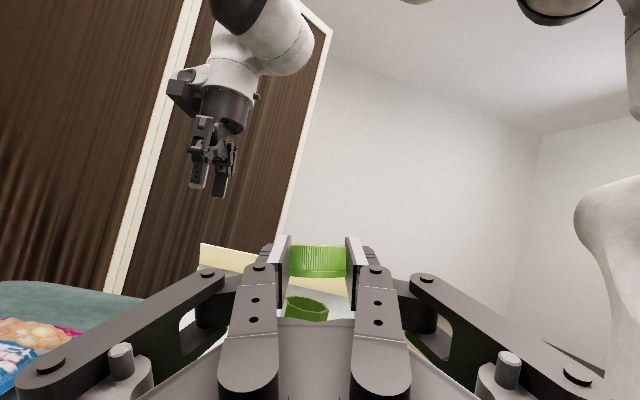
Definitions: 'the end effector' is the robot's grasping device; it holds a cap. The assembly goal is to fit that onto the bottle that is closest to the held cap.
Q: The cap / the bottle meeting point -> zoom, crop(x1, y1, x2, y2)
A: crop(250, 230, 380, 360)
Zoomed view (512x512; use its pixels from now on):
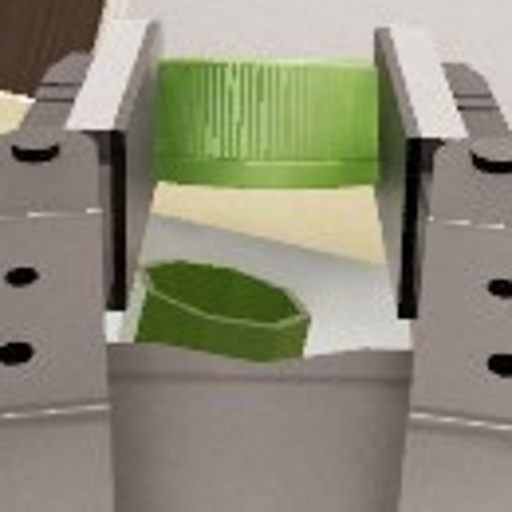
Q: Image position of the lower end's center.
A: [265, 179]
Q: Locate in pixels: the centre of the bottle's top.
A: [223, 290]
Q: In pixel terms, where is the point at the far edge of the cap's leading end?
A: [269, 171]
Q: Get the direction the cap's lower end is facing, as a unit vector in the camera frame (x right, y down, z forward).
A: [-0.02, 0.98, -0.18]
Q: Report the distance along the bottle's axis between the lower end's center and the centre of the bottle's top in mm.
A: 17 mm
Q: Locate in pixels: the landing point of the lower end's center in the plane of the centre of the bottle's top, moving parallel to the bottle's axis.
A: [235, 304]
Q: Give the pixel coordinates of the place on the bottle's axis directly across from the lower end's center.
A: [252, 169]
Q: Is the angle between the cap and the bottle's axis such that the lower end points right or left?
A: right
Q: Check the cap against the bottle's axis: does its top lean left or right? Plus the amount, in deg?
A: left, 13 deg
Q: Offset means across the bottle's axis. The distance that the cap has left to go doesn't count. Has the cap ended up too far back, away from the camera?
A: No
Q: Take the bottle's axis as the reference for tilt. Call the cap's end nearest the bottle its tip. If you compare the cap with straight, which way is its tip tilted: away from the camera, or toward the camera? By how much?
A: Toward the camera, 7 degrees
